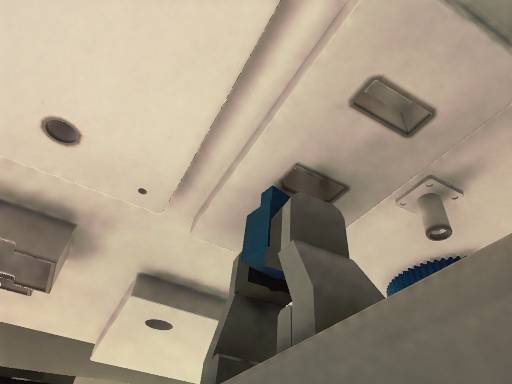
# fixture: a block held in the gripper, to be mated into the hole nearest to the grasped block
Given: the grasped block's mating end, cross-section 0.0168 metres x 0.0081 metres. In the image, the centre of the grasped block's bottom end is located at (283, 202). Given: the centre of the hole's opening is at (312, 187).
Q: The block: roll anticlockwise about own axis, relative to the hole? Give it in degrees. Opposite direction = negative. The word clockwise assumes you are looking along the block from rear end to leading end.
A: -11
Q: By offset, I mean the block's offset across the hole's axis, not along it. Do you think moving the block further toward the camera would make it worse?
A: No
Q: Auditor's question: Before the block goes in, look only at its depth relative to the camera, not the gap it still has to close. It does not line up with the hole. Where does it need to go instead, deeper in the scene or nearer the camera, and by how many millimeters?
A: Nearer the camera, 3.8 mm
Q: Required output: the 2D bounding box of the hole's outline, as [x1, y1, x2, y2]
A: [283, 166, 345, 203]
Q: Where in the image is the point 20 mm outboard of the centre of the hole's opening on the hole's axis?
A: (314, 235)
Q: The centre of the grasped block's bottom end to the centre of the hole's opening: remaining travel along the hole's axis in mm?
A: 3.6 mm
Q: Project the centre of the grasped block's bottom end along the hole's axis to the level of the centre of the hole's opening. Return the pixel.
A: (283, 194)
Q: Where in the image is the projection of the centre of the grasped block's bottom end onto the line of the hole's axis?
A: (312, 194)
